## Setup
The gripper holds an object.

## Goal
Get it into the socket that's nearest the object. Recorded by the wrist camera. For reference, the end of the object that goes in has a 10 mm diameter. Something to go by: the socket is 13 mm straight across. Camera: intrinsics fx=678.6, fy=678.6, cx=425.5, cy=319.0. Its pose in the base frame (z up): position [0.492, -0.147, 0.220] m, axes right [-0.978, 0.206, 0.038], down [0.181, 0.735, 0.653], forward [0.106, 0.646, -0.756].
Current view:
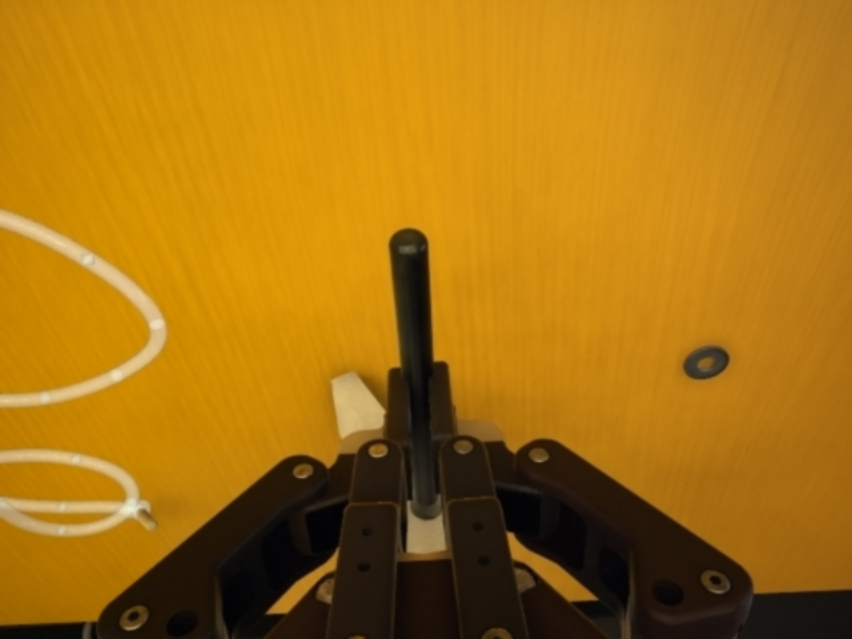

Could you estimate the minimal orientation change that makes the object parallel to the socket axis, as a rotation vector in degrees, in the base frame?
[4, -1, -1]
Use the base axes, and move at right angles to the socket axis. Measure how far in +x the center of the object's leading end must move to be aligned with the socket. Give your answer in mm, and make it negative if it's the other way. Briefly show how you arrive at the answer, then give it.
Move right ≈ 0.1 mm, along [-0.98, 0.19, 0.01]
Move away from the camera ≈ -1.6 mm, along [-0.01, 0.00, -1.00]
x: 0.1 × -0.98 + -1.6 × -0.01 = -0.1 mm
=> -0.1
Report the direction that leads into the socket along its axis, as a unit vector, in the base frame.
[0.19, 0.98, 0.00]
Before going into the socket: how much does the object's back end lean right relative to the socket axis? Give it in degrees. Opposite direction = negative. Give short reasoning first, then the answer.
Leading end at [426, 497]
50 mm back along its center line: [420, 416]
If it were straight, that would be at [424, 408]
The difference has a component of 3.3 px left
At about 3.08 px/mm, that's 3.3 / 3.08 = 1.1 mm
Its back end leans asin(1.1 / 50) = 1° that way, so its leading end points right
=> -1
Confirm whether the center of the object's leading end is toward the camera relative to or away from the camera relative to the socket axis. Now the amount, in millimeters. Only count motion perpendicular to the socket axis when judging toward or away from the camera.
Away, 1.6 mm
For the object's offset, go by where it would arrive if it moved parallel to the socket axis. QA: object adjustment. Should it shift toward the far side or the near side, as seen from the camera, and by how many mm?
Near side, 1.6 mm
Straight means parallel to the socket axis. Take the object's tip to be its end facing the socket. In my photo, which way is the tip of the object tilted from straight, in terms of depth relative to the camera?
Away from the camera
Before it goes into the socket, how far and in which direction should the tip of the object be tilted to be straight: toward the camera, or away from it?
4° toward the camera
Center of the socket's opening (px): [427, 504]
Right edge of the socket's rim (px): [444, 504]
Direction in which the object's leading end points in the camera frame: [0.04, 0.71, 0.70]
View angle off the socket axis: 34°
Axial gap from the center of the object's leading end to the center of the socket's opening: 2.2 mm
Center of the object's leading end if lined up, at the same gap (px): [427, 501]
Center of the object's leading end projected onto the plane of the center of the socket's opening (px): [426, 501]
